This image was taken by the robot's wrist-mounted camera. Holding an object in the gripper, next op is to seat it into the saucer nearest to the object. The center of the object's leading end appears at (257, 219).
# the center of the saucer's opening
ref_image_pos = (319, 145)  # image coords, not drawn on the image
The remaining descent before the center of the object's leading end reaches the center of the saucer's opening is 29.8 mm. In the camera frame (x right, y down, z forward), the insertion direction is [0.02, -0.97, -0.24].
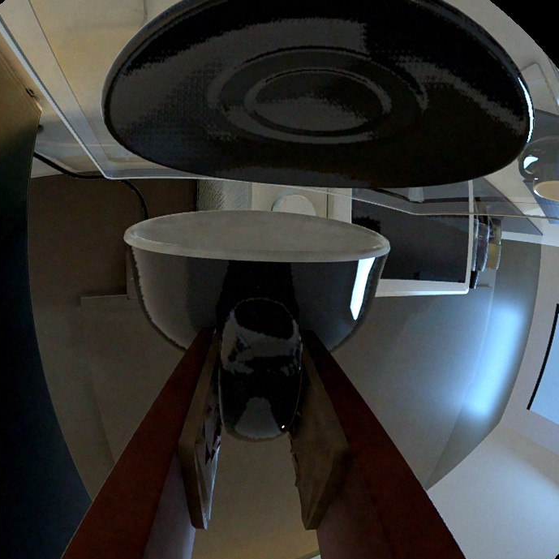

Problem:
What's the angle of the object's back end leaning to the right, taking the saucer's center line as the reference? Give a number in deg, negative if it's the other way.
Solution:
-1.9

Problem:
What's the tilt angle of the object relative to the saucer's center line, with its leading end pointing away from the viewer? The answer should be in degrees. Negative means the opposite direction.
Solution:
-12.0

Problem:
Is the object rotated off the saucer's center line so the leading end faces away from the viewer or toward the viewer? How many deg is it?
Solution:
Toward, 12.0°

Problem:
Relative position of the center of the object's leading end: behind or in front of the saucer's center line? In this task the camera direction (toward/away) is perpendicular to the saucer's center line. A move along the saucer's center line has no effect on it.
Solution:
Behind

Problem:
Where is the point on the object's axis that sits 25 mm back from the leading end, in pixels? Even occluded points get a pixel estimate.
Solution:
(255, 276)

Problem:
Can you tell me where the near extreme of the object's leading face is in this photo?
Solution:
(231, 243)

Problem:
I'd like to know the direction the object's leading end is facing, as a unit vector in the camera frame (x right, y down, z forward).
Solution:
[0.03, -0.90, -0.43]

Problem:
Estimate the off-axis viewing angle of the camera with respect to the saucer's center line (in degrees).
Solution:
68.1°

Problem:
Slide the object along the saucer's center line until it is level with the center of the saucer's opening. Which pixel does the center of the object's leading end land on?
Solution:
(259, 151)
